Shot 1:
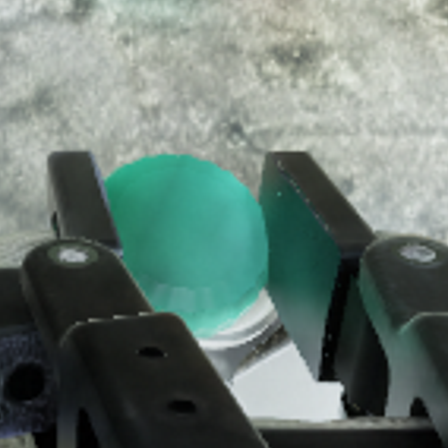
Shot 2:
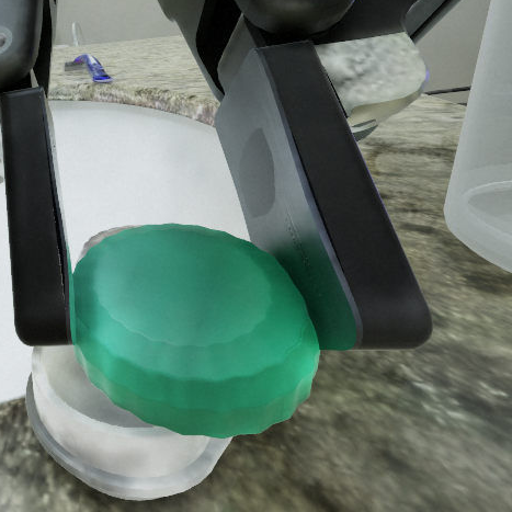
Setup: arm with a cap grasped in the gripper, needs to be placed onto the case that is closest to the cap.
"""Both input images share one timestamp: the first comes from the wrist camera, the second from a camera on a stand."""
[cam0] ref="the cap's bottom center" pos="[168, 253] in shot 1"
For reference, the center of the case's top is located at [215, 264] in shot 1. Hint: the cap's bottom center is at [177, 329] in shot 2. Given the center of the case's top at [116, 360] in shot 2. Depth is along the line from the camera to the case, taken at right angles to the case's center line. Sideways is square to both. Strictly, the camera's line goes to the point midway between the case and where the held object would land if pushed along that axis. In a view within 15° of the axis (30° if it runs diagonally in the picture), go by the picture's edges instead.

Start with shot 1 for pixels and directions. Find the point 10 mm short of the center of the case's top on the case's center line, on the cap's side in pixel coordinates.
[224, 250]

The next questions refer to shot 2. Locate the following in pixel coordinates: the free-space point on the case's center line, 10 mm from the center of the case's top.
[115, 308]

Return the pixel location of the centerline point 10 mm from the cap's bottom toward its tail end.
[174, 280]

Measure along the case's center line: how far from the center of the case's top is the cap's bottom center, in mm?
6.9 mm

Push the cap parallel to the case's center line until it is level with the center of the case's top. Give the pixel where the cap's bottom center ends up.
[176, 366]

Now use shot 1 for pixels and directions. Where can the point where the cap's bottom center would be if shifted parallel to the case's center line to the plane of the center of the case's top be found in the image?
[164, 263]

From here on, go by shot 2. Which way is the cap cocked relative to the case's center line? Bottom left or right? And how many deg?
Right, 4 deg

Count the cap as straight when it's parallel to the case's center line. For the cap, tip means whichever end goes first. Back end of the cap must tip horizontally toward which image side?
Right

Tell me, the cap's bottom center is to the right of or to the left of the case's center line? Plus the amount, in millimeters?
Right, 8.7 mm

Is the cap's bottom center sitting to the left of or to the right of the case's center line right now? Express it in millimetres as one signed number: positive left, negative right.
-8.7

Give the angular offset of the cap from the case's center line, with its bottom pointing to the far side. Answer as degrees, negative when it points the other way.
12

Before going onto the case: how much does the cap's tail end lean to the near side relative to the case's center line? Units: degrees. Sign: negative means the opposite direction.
12
